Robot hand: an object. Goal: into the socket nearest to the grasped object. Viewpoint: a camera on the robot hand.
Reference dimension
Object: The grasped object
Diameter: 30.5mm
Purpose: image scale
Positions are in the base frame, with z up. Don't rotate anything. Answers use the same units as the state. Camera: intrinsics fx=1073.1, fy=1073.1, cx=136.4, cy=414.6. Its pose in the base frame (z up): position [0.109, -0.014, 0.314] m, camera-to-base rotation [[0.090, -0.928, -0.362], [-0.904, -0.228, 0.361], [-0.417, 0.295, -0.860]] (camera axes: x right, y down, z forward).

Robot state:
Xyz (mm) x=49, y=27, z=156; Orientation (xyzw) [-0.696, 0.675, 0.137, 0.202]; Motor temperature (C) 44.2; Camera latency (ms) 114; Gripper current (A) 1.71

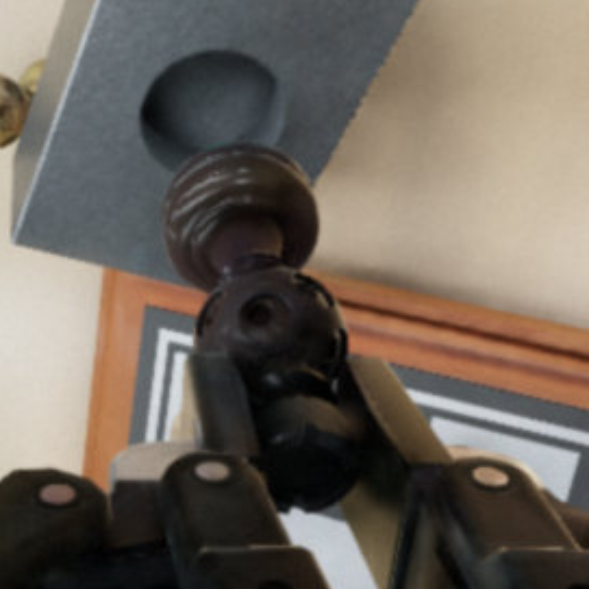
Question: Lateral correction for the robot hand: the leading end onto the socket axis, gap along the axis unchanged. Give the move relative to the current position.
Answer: x=4, y=1, z=3
